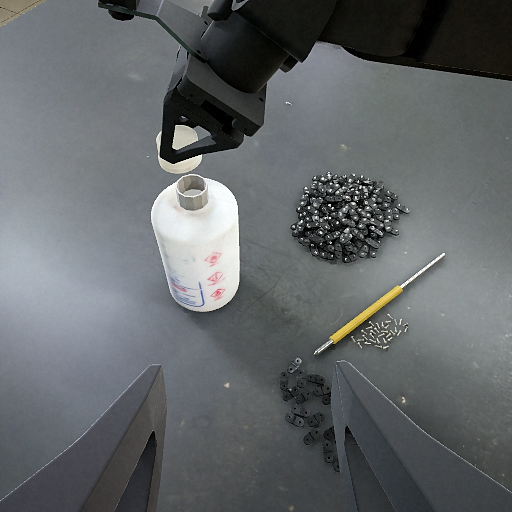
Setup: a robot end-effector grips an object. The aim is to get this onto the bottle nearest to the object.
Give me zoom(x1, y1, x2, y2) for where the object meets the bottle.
zoom(150, 130, 260, 240)
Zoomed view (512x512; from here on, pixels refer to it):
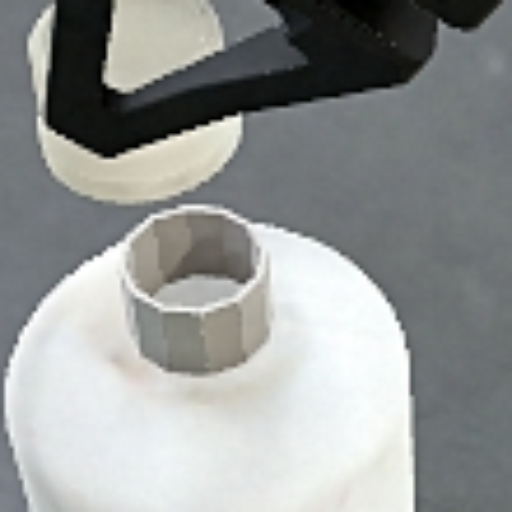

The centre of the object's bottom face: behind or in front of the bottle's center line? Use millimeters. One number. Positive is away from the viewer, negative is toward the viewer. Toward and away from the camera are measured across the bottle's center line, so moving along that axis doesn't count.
-4

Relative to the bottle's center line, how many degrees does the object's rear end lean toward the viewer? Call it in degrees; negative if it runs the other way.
-1

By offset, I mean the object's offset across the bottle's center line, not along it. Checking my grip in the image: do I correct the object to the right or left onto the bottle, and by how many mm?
Right, 7 mm

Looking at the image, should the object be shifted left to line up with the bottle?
No
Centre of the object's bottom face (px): [142, 135]
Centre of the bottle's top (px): [193, 258]
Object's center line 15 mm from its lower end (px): [132, 77]
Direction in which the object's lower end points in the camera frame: [-0.01, 0.59, 0.81]
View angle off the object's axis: 49°
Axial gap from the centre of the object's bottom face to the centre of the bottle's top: 40 mm
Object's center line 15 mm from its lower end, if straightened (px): [134, 77]
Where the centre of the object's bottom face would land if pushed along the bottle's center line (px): [163, 274]
